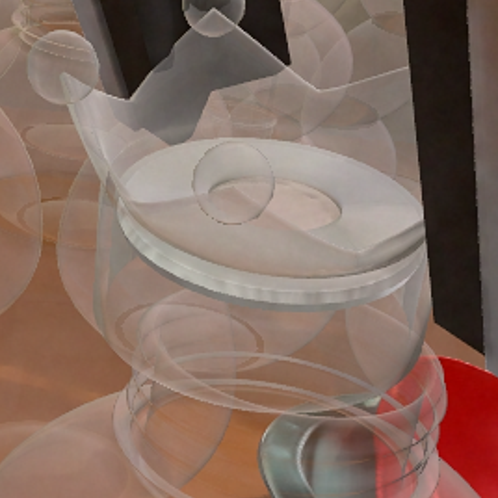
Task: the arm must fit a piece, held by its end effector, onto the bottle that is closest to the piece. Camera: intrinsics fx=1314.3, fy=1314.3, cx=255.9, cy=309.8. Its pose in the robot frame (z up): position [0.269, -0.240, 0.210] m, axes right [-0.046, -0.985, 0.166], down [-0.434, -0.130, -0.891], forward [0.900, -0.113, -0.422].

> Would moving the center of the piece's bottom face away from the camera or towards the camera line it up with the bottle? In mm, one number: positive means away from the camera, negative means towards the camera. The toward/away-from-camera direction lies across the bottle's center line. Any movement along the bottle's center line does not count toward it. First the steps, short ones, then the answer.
Bottom at (259, 312), bottle at (292, 343)
Gap along the axis ≈ 3.6 mm
Pushed straight on, it lands at (254, 340)
Its miss has a component of 4.4 px towards the camera
Scale that way ≈ 3.73 px/mm
Offset = 4.4 / 3.73 = 1.2 mm
Answer: 1.2
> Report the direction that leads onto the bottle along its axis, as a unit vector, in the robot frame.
[0.00, 0.00, -1.00]
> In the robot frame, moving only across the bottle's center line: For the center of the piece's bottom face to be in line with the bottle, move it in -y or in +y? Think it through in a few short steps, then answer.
Move right ≈ 4.6 mm, along [-0.14, -0.99, 0.00]
Move away from the camera ≈ 1.2 mm, along [0.99, -0.14, 0.00]
y: 4.6 × -0.99 + 1.2 × -0.14 = -4.7 mm
Answer: -y
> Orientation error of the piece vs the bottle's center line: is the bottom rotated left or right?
Right
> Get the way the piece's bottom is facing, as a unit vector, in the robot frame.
[0.13, -0.05, -0.99]
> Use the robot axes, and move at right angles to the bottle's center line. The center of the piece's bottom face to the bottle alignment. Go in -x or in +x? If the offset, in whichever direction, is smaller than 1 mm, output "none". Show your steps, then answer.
Move right ≈ 4.6 mm, along [-0.14, -0.99, 0.00]
Move away from the camera ≈ 1.2 mm, along [0.99, -0.14, 0.00]
x: 4.6 × -0.14 + 1.2 × 0.99 = 0.5 mm
Answer: none
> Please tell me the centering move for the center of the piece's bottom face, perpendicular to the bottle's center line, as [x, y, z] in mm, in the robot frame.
[0.5, -4.7, 0.0]
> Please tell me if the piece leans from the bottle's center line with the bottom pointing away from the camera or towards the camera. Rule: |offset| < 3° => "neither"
Away
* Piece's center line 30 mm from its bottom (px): (293, 73)
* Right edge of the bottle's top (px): (446, 373)
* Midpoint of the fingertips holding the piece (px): (357, 190)
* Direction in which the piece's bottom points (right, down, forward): [-0.12, 0.83, 0.54]
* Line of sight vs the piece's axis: 57°
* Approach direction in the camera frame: [-0.17, 0.89, 0.42]
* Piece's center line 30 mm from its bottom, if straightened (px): (305, 63)
